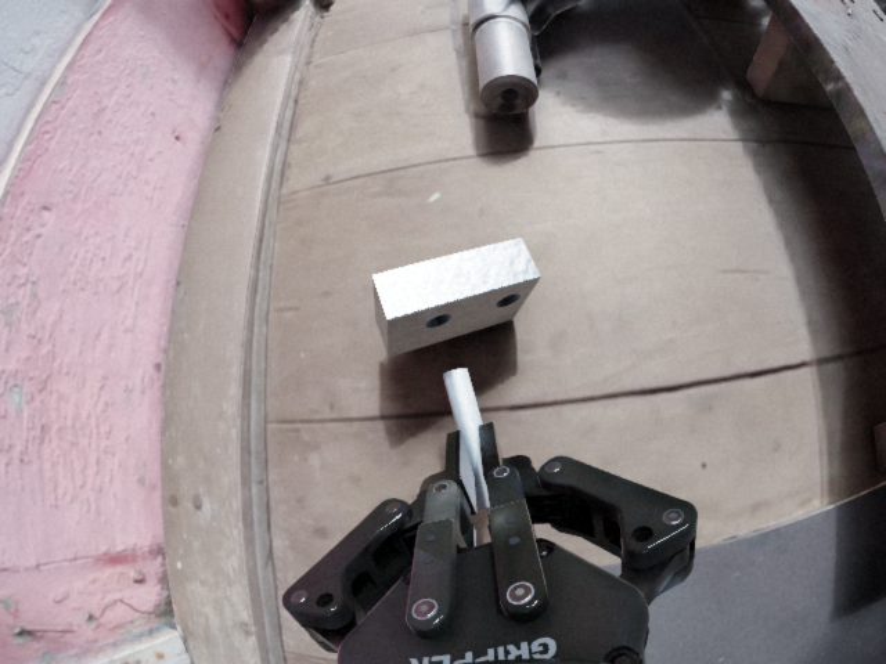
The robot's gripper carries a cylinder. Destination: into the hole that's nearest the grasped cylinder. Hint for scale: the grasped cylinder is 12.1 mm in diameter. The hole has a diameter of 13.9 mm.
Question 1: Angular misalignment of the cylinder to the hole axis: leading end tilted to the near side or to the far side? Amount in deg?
2° to the near side
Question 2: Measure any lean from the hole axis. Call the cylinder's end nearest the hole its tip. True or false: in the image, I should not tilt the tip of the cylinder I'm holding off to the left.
False
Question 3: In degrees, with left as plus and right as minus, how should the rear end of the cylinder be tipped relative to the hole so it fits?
-6°
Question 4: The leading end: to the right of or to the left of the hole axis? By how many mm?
1.6 mm left
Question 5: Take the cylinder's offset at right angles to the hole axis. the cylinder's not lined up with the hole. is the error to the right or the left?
to the left
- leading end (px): (454, 371)
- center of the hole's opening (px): (438, 321)
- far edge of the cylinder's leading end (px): (455, 373)
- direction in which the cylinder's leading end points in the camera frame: [-0.25, -0.93, 0.28]
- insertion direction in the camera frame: [-0.35, -0.89, 0.31]
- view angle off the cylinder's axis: 80°
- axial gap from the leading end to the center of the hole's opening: 26.8 mm
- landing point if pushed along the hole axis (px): (435, 322)
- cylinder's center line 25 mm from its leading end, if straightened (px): (473, 420)
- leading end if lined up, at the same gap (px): (458, 370)
